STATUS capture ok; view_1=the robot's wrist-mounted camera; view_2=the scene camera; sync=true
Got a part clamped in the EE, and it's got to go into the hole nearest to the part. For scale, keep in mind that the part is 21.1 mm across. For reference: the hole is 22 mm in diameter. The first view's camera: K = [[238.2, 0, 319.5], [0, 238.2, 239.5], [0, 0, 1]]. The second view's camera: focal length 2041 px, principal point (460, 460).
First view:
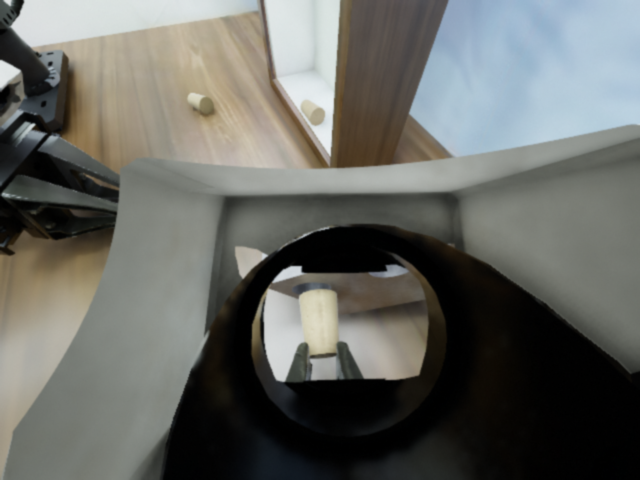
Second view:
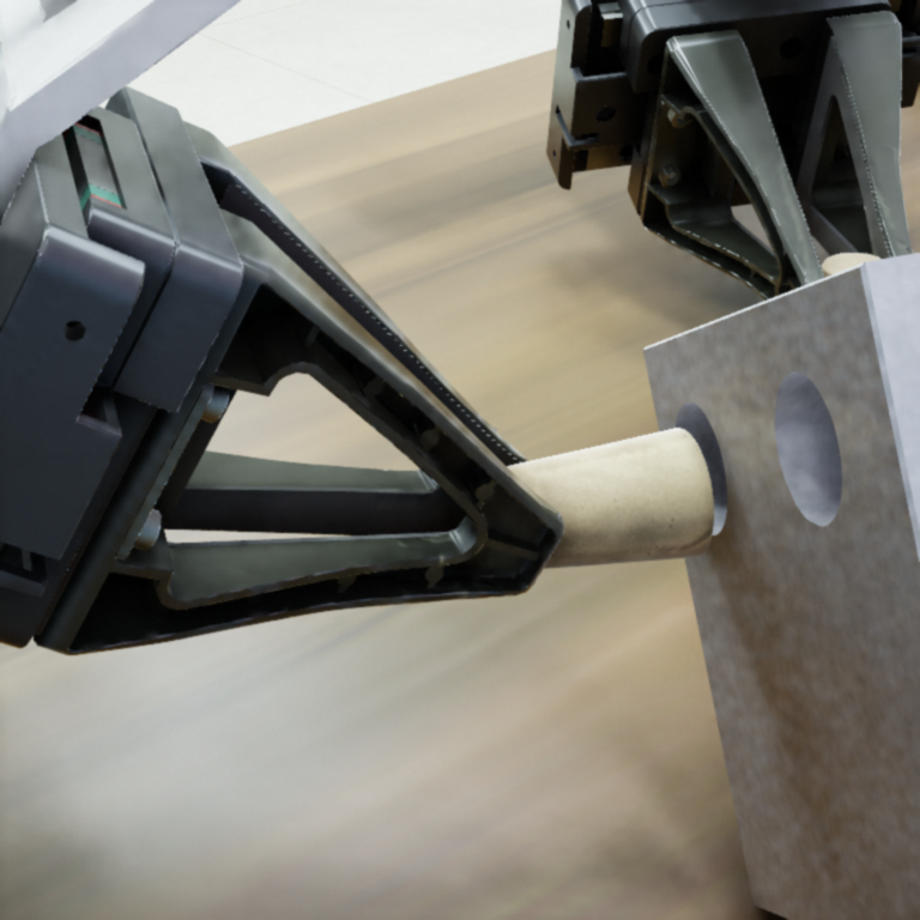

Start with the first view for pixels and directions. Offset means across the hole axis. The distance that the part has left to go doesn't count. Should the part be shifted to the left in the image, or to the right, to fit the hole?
It should be shifted to the left.

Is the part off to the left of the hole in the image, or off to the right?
It's off to the right.

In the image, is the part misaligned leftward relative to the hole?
No

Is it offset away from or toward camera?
Away

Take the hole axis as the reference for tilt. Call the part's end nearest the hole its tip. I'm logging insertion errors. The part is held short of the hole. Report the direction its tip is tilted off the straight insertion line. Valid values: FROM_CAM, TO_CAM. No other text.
FROM_CAM

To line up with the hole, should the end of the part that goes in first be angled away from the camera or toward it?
toward

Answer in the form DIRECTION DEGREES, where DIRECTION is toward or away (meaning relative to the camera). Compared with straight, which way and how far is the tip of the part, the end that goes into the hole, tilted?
away 4
